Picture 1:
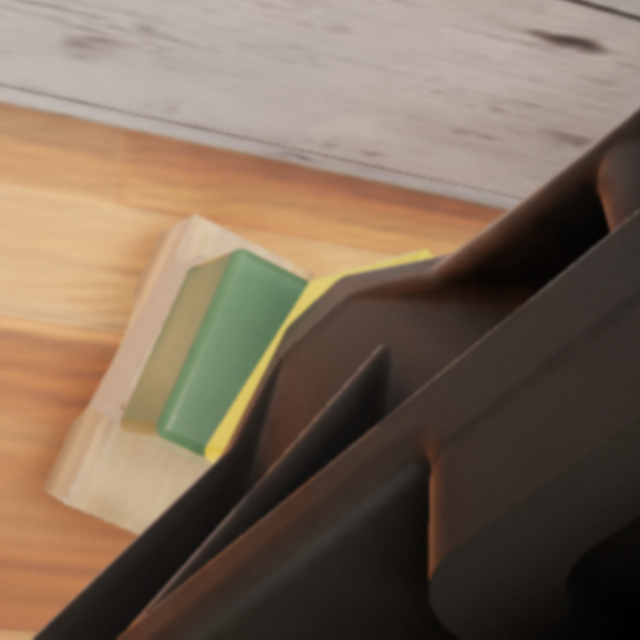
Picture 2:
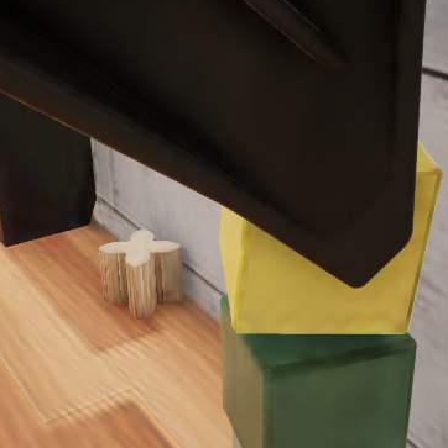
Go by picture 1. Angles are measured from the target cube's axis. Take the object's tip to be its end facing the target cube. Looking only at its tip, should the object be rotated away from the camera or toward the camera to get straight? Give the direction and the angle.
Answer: Away from the camera, 6°

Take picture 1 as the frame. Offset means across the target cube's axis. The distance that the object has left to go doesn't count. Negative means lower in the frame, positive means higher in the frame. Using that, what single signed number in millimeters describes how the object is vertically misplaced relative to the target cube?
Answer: -6.0 mm

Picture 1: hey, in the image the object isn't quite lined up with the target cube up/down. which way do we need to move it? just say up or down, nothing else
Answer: up

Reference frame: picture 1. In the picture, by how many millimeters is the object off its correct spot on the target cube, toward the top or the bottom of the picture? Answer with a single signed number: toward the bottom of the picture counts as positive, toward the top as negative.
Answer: +6.0 mm

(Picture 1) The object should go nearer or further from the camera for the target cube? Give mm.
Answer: Nearer, 4.1 mm.

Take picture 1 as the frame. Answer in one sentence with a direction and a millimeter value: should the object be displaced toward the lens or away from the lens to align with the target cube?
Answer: It should be displaced 4.1 mm toward the lens.

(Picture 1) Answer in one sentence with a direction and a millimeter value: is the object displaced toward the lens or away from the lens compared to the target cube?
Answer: It is displaced 4.1 mm away from the lens.

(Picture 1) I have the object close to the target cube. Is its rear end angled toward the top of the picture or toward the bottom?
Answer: Top

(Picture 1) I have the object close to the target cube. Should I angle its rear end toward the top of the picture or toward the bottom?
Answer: Bottom

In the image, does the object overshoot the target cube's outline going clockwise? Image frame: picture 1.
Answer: Yes.

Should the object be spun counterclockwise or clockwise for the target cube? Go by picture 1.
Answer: Counterclockwise

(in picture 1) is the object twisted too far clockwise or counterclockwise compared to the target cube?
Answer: clockwise
